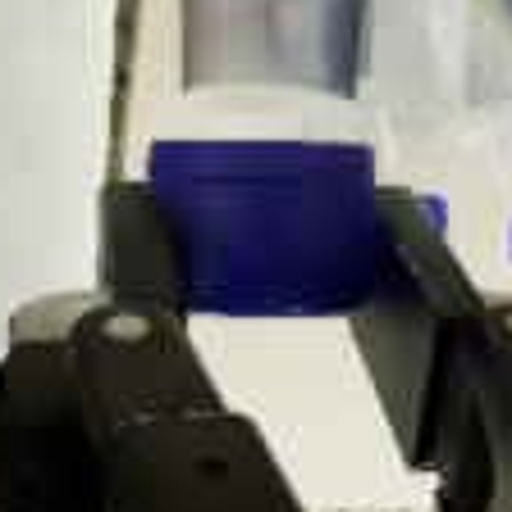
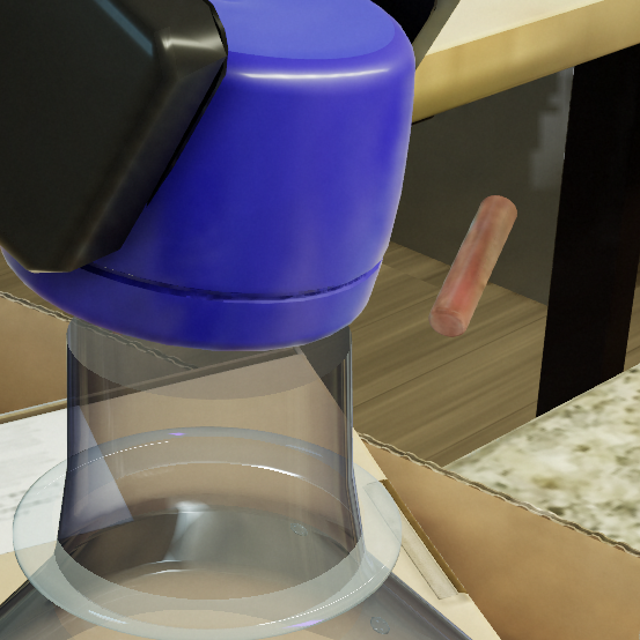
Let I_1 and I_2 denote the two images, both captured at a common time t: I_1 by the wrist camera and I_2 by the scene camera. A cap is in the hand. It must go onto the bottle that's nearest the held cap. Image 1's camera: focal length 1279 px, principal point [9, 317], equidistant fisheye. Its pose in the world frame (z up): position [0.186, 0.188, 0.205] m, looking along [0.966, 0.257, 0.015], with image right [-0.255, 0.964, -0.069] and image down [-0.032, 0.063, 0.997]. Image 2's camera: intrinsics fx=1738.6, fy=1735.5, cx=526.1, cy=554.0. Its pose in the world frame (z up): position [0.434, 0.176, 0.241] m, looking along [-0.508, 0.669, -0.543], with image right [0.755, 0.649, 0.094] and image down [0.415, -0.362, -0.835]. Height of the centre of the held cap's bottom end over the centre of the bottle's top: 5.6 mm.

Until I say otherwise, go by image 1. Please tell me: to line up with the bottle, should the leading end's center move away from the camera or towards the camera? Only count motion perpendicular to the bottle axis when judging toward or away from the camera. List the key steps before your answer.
Image 1: leading end at [261, 141], bottle at [267, 101]
Image 2: leading end at [187, 267], bottle at [210, 331]
Let g be the gap along the axis, d the offset away from image 1's camera, and s the offset to the right in image 1
s ≈ -0.5 mm
In image 1 it looks 5.2 mm out along the axis: 0.99 g + 0.17 d = 5.2
In image 2 it looks -1.7 mm across the axis (right is positive): 0.92 d + 0.4 s = -1.7
Solving: g = 5.5 mm, d = -1.6 mm
=> Away
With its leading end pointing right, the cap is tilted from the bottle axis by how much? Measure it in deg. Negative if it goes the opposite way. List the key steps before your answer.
Leading end at [261, 141]
20 mm back along its center line: [259, 294]
If it were straight, that would be at [251, 295]
The difference has a component of 7.1 px right
At about 7.74 px/mm, that's 7.1 / 7.74 = 0.9 mm
Its rear end leans asin(0.9 / 20) = 3° that way, so its leading end points left
=> -3
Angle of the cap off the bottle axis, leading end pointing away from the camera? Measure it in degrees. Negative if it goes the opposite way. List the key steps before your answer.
If it were straight, the cap would be seen about 82° from end-on
It's seen about 90° from end-on
Its rear end leans 90 - 82 = 8° away from the camera, so its leading end points towards the camera
=> -8
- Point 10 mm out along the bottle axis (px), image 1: [263, 176]
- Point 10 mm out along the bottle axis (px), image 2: [209, 216]
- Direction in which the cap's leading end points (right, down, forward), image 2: [-0.23, 0.82, 0.52]
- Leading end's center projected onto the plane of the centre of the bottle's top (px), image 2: [188, 330]
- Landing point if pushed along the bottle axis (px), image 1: [263, 98]
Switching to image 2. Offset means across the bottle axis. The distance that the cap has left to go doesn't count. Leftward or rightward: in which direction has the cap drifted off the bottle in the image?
Leftward
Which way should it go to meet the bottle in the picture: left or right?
Right
